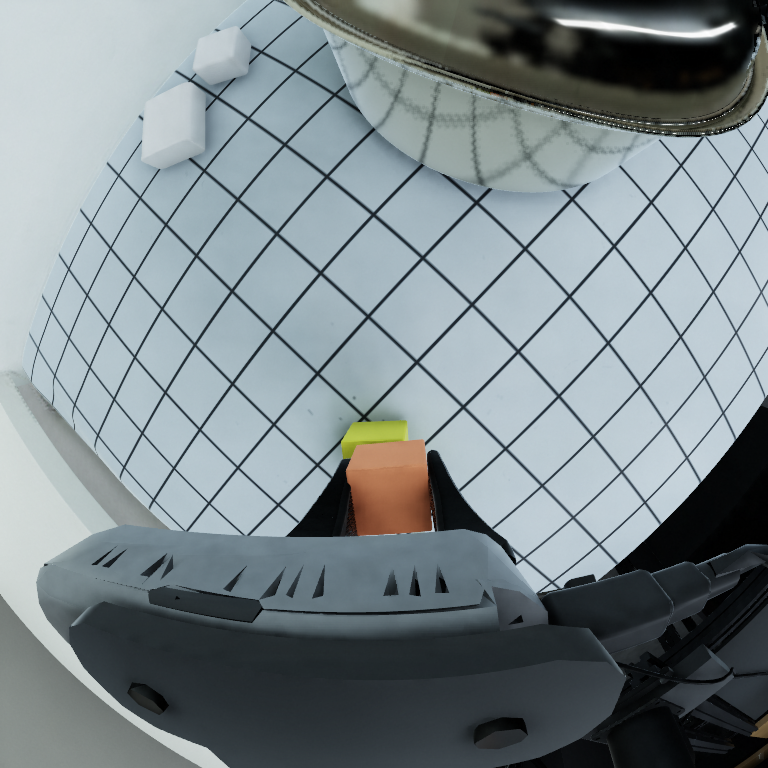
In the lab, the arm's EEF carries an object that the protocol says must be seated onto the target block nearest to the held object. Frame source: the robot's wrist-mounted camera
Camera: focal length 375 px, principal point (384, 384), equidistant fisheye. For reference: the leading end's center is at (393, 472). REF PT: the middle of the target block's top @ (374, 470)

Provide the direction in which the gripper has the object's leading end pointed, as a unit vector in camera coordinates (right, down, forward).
[0.07, -0.17, 0.98]

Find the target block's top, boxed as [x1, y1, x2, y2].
[340, 439, 408, 498]

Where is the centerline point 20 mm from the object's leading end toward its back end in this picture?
(391, 489)

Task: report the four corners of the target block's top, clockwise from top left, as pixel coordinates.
(340, 441), (404, 439), (408, 497), (347, 498)

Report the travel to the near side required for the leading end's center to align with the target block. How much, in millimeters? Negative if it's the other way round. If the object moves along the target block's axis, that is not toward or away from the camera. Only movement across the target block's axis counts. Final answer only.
-5.3

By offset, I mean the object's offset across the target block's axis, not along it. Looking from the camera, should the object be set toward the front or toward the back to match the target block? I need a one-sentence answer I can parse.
It should be set toward the back.

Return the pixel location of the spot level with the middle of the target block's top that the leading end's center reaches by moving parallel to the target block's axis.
(394, 466)

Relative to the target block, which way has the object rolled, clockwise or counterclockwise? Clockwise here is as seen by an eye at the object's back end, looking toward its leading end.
counterclockwise

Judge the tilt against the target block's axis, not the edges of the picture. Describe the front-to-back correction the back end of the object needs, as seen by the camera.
Leaning away from the camera

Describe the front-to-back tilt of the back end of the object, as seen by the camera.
Leaning toward the camera

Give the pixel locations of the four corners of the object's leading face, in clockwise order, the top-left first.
(355, 444), (424, 438), (429, 498), (364, 503)

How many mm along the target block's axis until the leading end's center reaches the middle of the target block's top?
7.8 mm

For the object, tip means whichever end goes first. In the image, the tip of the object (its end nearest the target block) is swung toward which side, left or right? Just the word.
left

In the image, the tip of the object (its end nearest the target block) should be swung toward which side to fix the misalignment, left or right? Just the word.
right
